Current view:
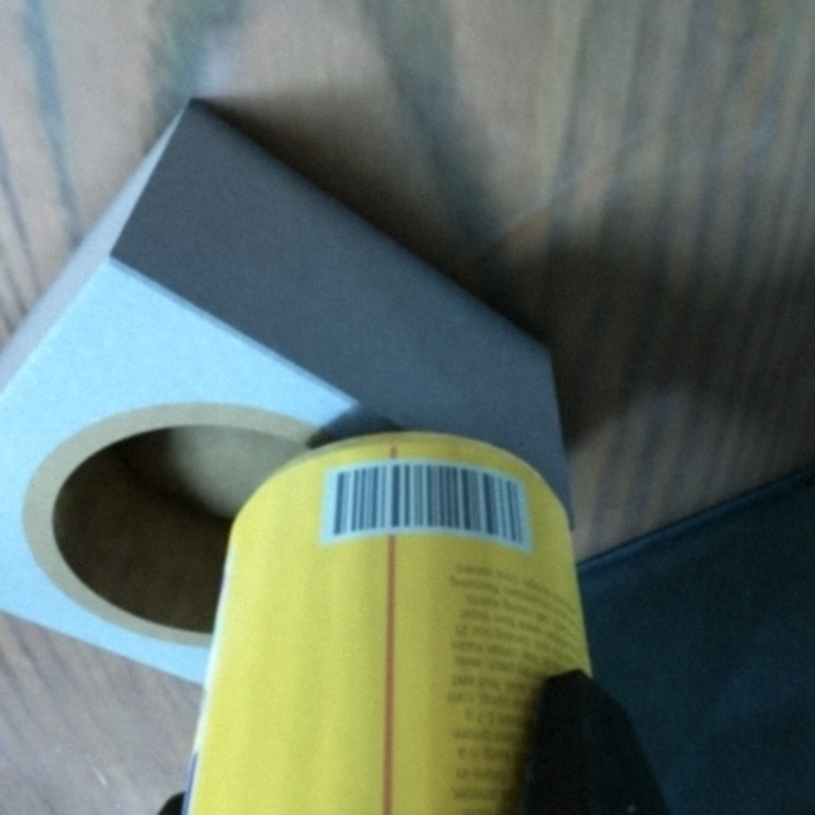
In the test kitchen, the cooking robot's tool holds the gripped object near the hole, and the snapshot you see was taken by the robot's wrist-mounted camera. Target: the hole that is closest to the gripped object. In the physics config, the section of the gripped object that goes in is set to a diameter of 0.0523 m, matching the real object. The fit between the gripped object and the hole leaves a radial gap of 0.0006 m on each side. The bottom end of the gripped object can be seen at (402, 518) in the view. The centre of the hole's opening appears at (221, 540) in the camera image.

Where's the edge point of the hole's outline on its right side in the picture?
(382, 555)
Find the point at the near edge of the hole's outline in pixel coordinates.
(228, 424)
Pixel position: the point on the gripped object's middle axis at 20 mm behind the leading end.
(401, 639)
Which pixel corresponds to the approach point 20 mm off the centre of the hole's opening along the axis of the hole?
(195, 646)
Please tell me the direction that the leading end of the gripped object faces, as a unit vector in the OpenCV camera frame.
[-0.08, -0.72, 0.69]
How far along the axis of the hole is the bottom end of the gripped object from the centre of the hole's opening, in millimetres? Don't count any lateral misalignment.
5.6 mm
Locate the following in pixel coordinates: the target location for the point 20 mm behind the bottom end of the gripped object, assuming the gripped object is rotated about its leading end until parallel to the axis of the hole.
(398, 629)
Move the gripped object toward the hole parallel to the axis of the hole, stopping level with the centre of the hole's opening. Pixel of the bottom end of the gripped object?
(403, 491)
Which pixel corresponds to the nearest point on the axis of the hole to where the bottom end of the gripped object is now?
(214, 568)
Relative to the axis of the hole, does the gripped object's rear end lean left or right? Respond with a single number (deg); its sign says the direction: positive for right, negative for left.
3
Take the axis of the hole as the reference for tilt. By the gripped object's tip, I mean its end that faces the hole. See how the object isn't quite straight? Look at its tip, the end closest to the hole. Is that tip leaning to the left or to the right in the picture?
Left
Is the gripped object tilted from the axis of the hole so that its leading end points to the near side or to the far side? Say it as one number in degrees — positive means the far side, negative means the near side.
-8
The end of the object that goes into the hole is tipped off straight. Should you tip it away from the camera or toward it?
away
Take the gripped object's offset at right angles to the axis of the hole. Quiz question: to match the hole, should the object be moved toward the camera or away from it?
Away from it
